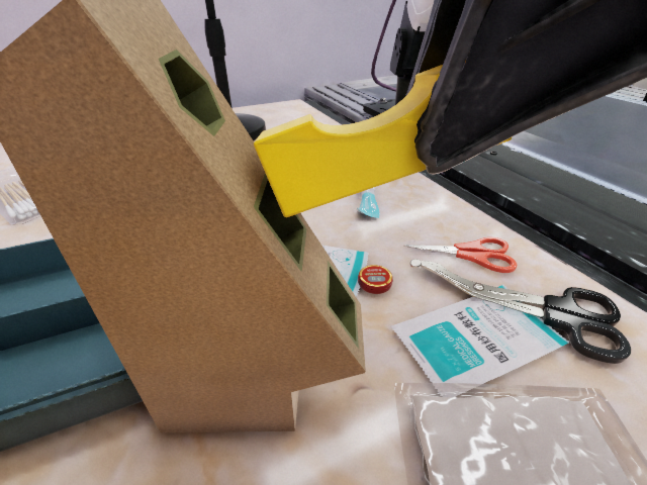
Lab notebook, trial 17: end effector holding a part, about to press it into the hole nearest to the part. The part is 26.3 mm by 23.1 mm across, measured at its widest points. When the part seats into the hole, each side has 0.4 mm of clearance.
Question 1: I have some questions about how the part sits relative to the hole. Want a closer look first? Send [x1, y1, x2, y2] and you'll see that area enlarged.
[140, 40, 470, 370]
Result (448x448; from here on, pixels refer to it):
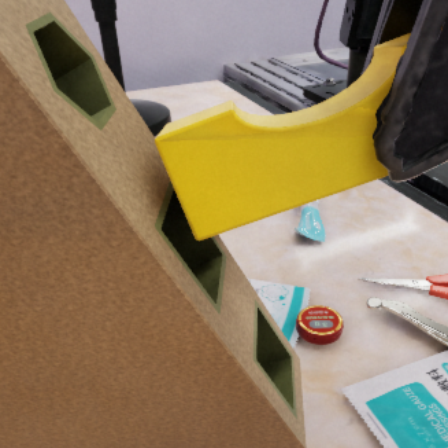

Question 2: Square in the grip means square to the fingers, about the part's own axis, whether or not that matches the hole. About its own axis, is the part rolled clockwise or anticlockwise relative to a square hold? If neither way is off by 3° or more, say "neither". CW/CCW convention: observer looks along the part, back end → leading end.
neither

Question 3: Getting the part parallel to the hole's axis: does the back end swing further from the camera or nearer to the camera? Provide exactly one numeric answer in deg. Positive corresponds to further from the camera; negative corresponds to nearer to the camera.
-11

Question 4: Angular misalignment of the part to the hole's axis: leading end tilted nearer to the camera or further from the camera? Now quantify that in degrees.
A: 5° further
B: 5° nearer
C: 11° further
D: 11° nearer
D

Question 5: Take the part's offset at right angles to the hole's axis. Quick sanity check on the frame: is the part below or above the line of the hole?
Above

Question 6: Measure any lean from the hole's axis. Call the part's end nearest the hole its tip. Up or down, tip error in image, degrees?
Up 5°

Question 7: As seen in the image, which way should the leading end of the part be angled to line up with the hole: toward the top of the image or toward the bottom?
bottom

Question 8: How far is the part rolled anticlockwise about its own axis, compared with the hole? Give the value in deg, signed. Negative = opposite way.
-10

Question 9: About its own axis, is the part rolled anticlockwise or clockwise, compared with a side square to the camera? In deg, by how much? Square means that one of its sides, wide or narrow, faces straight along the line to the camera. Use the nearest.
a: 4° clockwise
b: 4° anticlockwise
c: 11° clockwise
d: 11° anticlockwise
d

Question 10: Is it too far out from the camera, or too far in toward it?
Too far in toward the camera, 6.4 mm.

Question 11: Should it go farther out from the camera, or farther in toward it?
Farther out from the camera, 6.4 mm.
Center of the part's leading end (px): (179,181)
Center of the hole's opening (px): (195,243)
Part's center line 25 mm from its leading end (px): (272,147)
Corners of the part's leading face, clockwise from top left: (164,124), (200,214), (196,243), (152,138)
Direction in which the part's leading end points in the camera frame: [-0.94, 0.32, 0.10]
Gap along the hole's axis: 5.9 mm
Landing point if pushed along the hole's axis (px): (160,190)
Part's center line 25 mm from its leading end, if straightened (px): (267,138)
